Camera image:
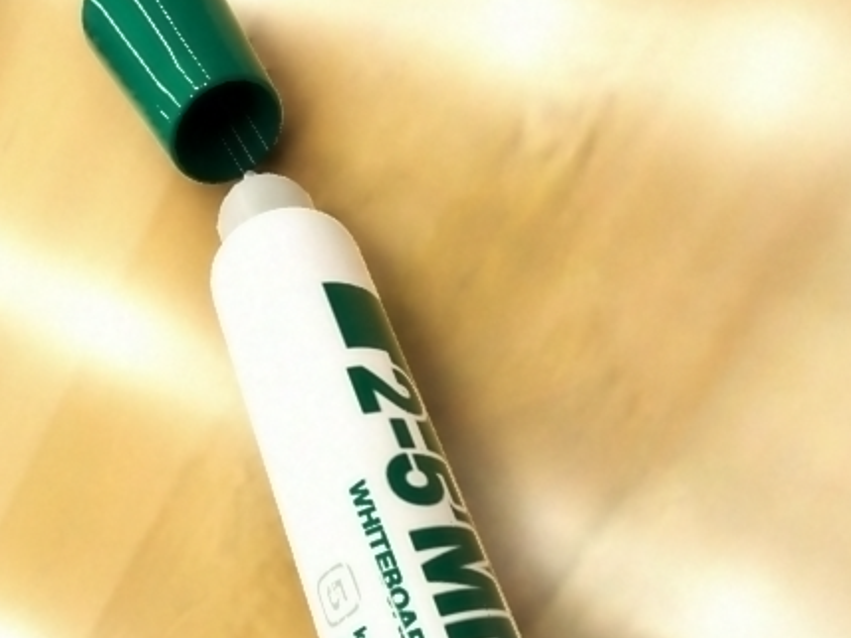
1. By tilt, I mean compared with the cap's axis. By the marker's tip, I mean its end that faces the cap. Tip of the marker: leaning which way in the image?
Right

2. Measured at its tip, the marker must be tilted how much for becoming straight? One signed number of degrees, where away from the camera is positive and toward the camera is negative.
-9.3°

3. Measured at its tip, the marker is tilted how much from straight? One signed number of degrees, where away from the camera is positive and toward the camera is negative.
+9.3°

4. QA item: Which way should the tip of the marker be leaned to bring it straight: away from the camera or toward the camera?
The tip should be leaned 9.3° toward the camera.

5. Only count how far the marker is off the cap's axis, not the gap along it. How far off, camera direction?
2.8 mm too far from the camera.
